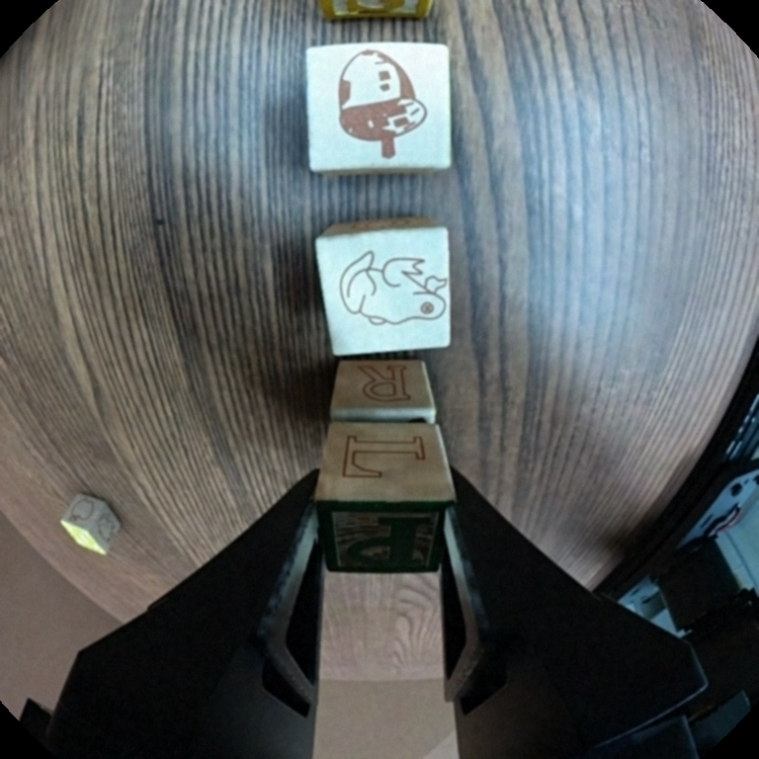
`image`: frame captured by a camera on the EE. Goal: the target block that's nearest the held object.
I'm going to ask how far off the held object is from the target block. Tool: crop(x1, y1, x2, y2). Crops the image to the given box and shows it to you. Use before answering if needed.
crop(250, 360, 480, 590)
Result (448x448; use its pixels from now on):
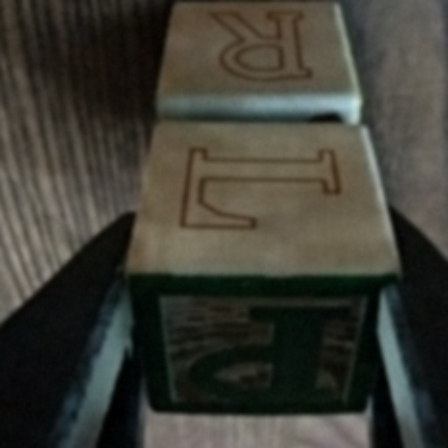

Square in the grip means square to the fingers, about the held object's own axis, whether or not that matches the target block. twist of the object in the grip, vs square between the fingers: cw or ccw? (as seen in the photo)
cw

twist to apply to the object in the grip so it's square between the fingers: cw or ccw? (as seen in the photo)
ccw

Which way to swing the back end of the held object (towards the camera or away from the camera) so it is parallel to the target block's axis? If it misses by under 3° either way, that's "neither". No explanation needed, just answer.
away

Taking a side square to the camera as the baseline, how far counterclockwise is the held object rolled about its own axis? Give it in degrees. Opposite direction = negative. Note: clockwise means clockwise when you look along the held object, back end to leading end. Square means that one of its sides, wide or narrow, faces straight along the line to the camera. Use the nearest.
-2

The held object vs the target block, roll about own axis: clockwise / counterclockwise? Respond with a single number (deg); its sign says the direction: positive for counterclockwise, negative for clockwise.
-1

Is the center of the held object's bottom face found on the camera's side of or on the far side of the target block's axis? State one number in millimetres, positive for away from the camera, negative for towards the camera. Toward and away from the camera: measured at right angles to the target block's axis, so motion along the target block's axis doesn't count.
1.8

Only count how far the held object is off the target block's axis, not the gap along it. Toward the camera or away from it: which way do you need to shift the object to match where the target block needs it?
Toward
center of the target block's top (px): (257,176)
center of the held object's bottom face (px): (259,199)
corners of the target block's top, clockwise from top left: (152,99), (363,98), (345,238), (169,239)
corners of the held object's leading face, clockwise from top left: (155,117), (366,119), (346,266), (167,265)
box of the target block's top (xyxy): [152, 98, 363, 239]
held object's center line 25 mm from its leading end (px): (260,328)
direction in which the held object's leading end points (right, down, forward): [0.00, -0.45, 0.89]
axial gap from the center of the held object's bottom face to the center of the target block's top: 3.2 mm
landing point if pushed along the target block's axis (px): (259,185)
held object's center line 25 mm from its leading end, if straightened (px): (261,338)
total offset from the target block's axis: 1.8 mm
